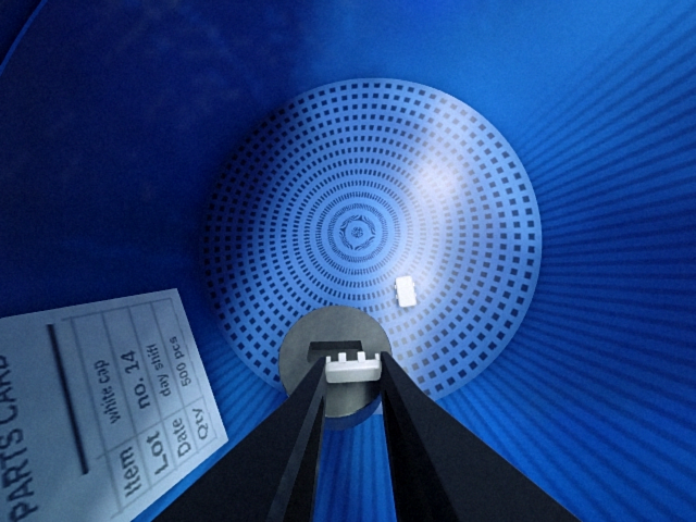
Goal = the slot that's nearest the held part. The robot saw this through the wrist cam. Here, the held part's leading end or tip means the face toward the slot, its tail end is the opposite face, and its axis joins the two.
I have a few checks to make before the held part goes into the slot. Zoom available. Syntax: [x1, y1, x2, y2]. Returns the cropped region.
[260, 280, 420, 440]
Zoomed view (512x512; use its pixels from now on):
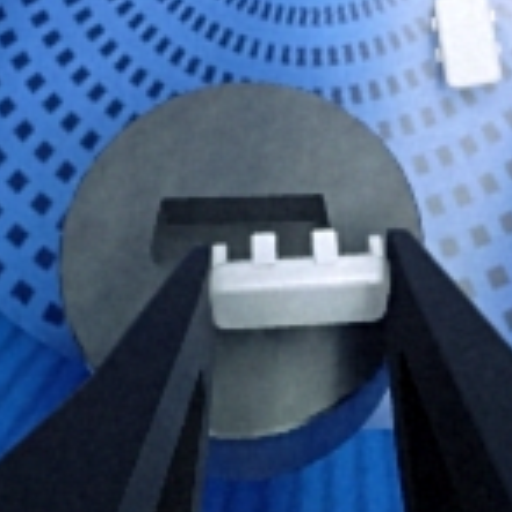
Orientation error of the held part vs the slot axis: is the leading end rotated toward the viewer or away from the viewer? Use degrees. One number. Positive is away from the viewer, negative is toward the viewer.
-1
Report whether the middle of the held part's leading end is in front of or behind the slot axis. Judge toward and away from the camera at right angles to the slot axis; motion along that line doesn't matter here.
In front
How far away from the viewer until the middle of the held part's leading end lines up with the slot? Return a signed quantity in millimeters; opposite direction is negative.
13.3
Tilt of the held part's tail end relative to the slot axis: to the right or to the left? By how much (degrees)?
0°
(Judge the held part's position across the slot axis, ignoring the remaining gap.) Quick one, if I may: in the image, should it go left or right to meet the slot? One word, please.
left
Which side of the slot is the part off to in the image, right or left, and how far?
Right, 8.0 mm
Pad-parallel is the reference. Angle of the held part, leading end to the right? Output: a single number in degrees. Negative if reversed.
0
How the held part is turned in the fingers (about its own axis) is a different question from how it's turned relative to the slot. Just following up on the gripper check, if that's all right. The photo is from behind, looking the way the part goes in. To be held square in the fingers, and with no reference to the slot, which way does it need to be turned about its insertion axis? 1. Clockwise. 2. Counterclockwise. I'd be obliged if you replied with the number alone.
1
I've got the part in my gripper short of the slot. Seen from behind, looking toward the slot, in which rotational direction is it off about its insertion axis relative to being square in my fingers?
Counter-clockwise
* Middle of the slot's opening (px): (241, 228)
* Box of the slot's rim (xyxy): [149, 193, 333, 265]
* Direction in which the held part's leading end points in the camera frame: [0.01, 0.73, 0.68]
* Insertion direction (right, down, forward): [0.01, 0.72, 0.69]
